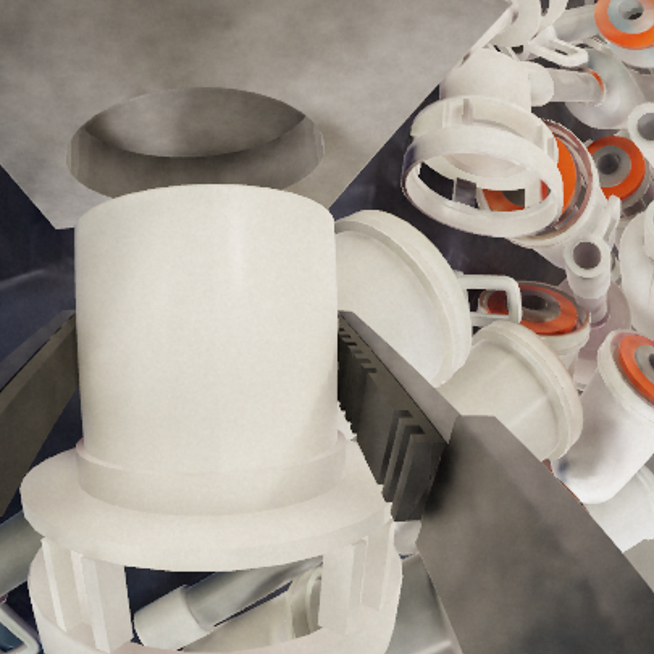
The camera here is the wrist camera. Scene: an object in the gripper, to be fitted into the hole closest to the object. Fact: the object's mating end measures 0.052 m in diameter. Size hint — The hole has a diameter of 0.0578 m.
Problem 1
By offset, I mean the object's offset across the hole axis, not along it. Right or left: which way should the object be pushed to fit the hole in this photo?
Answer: It should be pushed to the left.
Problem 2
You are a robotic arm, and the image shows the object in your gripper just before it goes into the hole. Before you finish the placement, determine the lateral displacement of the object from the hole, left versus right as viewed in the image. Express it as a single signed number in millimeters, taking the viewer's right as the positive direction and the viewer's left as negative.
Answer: +1.2 mm
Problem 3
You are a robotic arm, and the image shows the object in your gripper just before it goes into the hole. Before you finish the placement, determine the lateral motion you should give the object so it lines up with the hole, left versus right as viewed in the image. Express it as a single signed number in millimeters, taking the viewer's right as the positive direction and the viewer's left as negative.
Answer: -1.2 mm
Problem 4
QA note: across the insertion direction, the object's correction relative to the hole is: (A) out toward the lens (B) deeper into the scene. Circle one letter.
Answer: B
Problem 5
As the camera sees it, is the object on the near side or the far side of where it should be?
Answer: the near side
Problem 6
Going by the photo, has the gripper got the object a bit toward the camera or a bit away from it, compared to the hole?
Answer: A bit toward the camera, 5.7 mm.
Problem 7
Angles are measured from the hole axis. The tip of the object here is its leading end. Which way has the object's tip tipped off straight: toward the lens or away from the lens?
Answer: Toward the lens, by 5°.
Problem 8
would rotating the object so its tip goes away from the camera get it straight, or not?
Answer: yes
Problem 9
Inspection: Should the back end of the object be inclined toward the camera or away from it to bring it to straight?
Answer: The back end should be inclined 5° toward the camera.
